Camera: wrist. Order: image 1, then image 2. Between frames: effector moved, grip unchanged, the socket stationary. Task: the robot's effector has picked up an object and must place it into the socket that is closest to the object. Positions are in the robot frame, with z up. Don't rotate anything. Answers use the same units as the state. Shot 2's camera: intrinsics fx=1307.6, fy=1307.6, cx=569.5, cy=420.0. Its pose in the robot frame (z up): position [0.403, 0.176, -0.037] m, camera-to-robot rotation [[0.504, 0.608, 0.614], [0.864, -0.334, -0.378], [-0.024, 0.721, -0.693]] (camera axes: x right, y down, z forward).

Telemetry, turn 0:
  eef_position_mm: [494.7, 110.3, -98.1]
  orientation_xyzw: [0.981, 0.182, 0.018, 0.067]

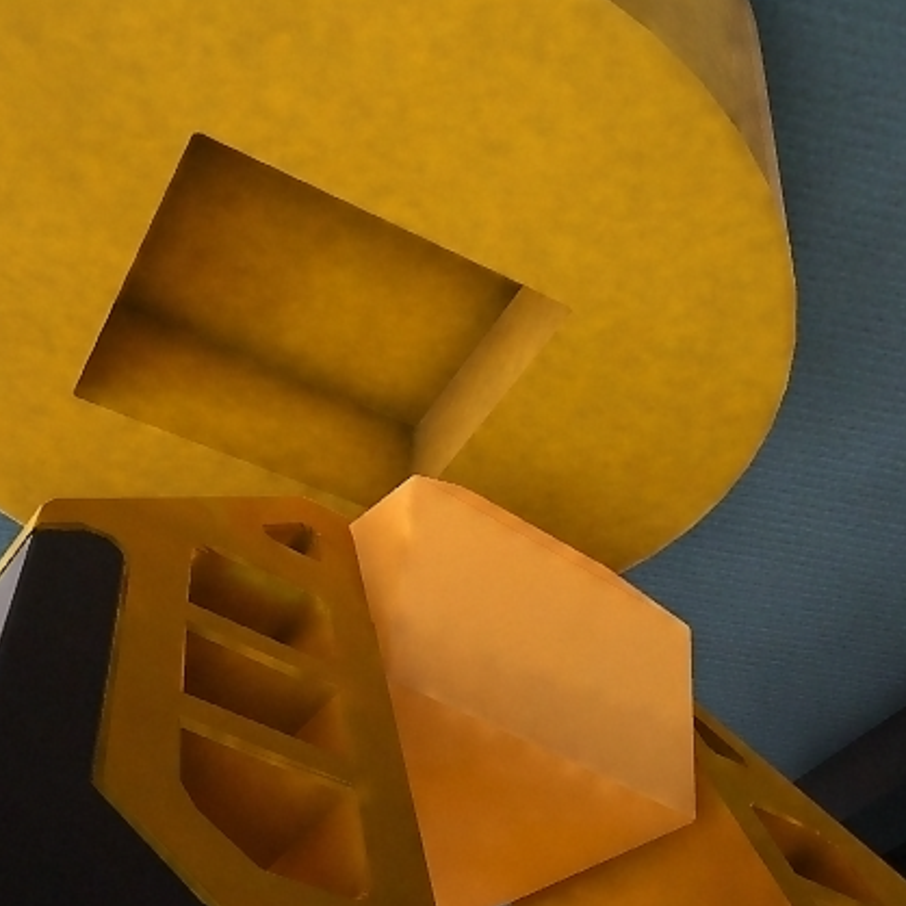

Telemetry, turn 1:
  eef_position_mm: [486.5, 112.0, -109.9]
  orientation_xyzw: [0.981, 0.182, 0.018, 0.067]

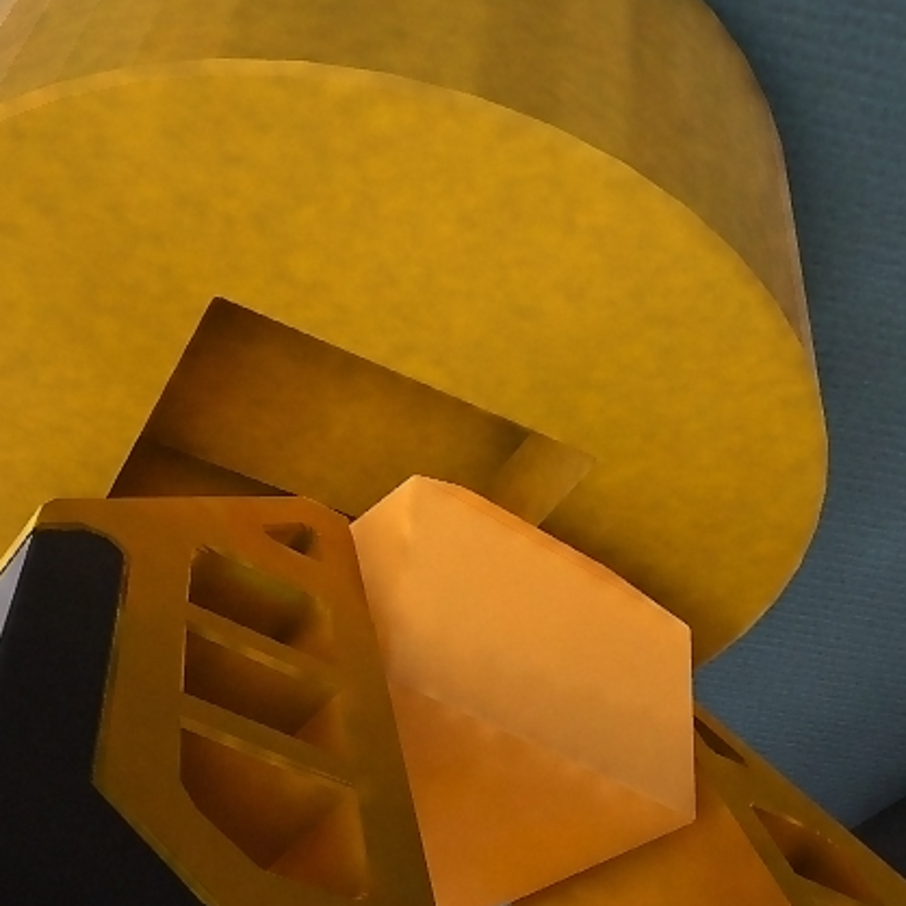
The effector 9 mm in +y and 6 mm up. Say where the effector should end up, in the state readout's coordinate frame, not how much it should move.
[486.5, 121.0, -103.9]
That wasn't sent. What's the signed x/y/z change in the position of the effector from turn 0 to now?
[-8.2, 1.7, -11.8]
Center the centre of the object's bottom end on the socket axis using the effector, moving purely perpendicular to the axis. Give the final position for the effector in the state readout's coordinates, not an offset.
[473.7, 105.9, -109.9]
